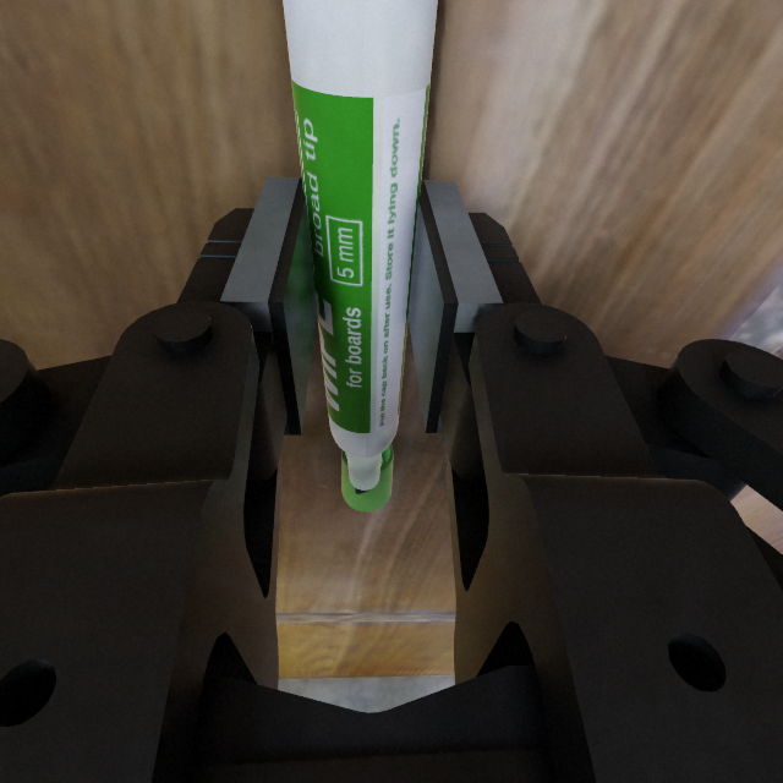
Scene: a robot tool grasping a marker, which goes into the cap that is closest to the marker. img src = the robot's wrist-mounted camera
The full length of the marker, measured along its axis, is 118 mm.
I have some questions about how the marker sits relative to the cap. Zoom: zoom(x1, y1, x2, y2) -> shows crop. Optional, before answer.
zoom(250, 380, 500, 630)
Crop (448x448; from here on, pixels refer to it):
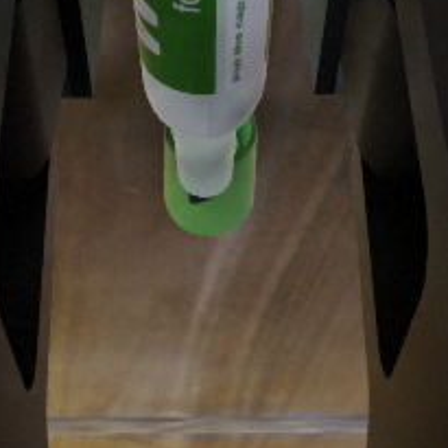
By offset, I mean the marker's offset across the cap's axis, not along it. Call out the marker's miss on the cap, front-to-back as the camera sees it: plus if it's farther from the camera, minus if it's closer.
-15 mm
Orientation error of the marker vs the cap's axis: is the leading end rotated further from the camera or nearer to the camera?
nearer
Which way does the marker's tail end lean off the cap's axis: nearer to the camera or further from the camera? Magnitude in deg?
further, 4°
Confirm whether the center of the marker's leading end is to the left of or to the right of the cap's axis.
left
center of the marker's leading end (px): [199, 200]
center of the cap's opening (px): [211, 127]
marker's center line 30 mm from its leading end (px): [197, 76]
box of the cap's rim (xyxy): [171, 94, 250, 162]
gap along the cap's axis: 2 mm
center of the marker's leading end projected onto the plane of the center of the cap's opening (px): [199, 206]
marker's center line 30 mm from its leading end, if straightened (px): [200, 90]
